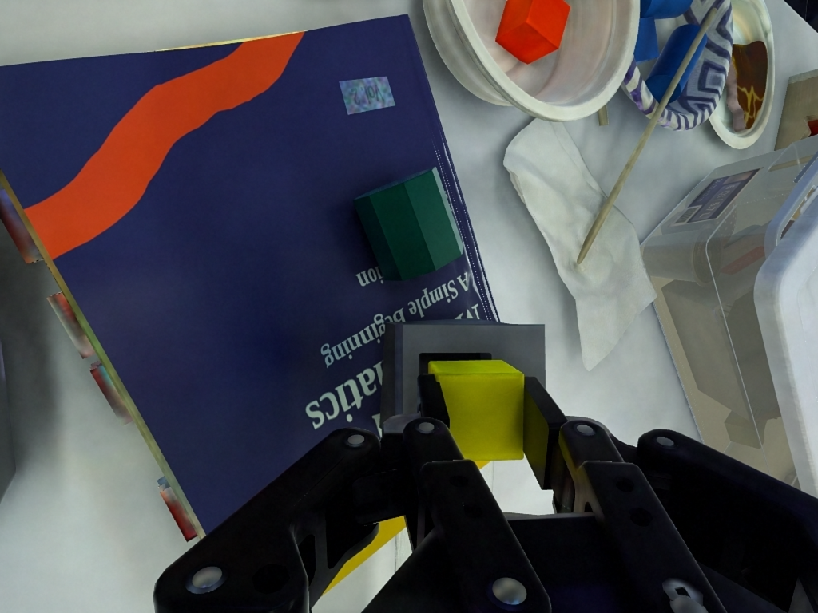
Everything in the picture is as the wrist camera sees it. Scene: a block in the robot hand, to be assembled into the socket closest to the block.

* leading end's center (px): x=465, y=397
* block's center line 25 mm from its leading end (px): x=478, y=414
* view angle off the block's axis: 16°
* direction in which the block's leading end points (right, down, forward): [-0.05, -0.04, 1.00]
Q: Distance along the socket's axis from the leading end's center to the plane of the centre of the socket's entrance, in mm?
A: Can't tell exactly when looking along the axis: probably 3 to 24 mm. A side view would settle it.
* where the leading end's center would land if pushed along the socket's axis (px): x=460, y=394
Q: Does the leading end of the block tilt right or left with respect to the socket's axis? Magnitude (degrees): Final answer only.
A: right, 4°
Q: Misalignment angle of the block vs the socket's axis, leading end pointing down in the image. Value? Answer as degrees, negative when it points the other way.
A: -5
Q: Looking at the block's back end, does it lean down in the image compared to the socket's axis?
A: yes
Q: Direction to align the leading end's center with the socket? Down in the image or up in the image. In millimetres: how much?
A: up, 2 mm
